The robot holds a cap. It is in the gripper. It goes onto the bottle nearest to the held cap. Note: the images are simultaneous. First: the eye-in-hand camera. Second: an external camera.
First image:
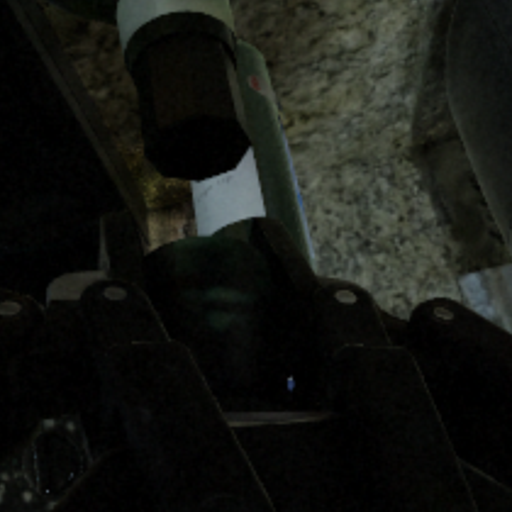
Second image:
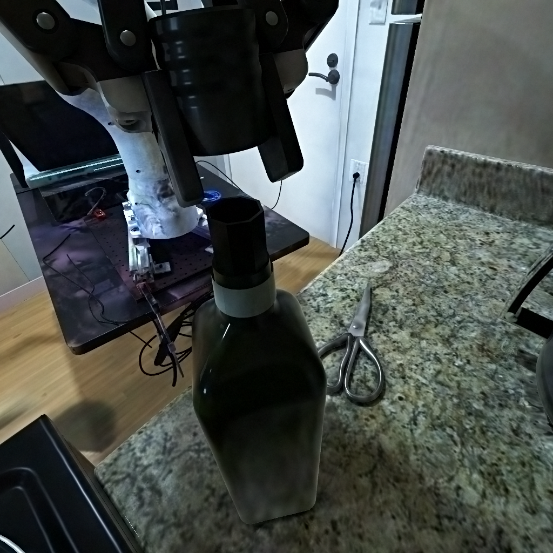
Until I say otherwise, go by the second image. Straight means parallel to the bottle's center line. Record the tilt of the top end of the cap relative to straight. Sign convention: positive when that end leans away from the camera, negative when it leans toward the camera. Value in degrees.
5°
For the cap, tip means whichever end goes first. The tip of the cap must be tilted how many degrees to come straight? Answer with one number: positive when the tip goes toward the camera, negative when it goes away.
-5°
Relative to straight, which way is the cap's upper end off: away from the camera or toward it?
Its upper end is off away from the camera.
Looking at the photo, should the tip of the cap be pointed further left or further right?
It should be pointed further left.
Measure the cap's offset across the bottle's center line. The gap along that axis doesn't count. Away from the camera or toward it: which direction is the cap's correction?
Away from the camera.
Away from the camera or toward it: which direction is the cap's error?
Toward the camera.
